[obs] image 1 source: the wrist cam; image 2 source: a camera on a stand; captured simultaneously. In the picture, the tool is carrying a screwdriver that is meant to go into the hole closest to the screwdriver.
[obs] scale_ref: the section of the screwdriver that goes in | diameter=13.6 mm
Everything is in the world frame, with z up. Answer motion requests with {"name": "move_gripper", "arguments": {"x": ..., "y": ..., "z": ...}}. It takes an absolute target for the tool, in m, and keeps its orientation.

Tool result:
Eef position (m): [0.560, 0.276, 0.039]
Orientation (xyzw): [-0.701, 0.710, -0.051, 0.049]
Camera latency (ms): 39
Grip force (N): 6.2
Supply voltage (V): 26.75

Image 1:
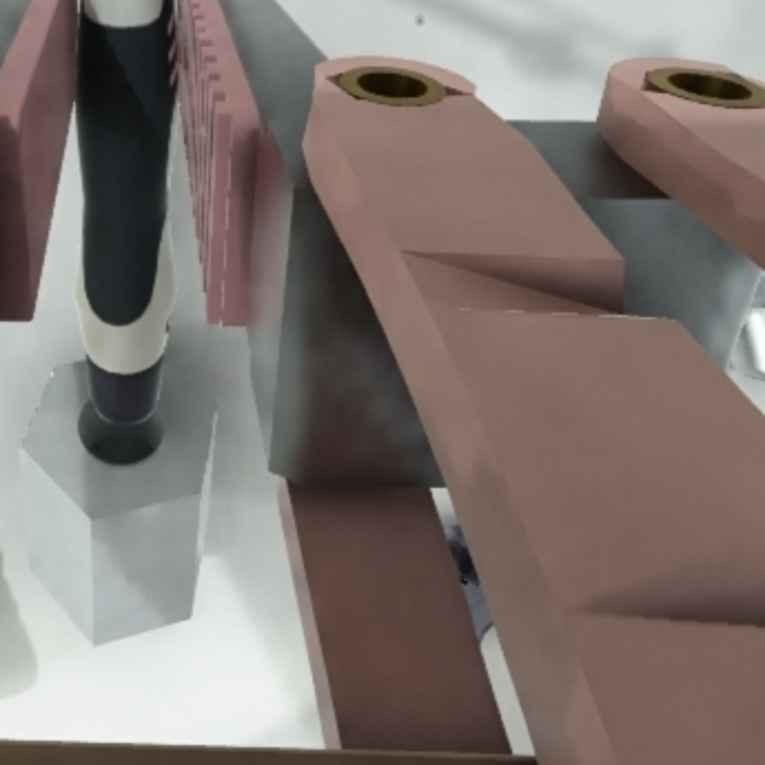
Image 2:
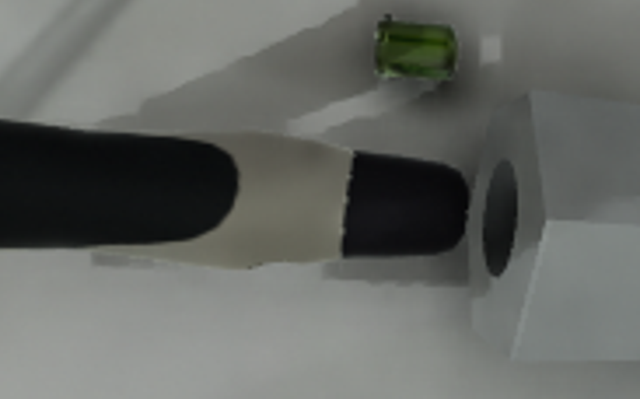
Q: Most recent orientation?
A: [-0.701, 0.710, -0.051, 0.049]
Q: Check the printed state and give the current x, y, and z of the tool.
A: [0.560, 0.276, 0.039]
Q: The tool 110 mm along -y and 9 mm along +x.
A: {"name": "move_gripper", "arguments": {"x": 0.569, "y": 0.166, "z": 0.039}}
